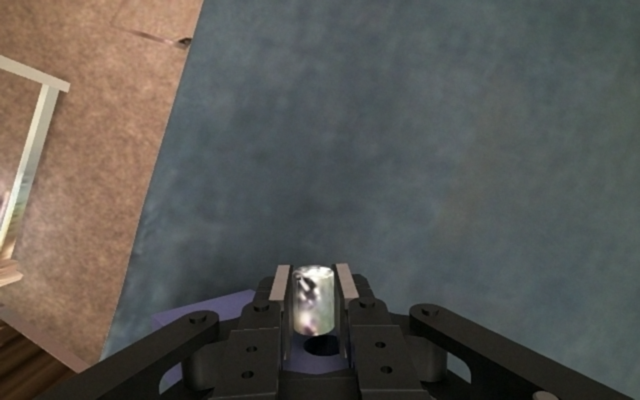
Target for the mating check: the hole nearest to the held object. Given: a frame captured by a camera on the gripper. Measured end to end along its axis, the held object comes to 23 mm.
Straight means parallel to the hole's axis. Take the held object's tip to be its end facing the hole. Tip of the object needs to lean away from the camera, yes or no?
No
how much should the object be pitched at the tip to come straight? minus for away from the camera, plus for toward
+3°
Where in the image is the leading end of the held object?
(314, 325)
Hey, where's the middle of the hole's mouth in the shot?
(325, 344)
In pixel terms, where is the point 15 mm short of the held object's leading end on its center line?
(313, 290)
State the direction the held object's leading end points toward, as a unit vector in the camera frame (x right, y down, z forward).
[0.01, 0.99, 0.13]
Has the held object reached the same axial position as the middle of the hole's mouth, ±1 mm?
no
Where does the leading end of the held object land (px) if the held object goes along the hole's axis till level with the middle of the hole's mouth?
(314, 345)
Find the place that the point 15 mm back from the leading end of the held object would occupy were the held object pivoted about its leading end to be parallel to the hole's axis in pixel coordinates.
(313, 289)
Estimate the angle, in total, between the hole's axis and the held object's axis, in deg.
3
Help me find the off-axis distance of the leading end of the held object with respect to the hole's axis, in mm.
5
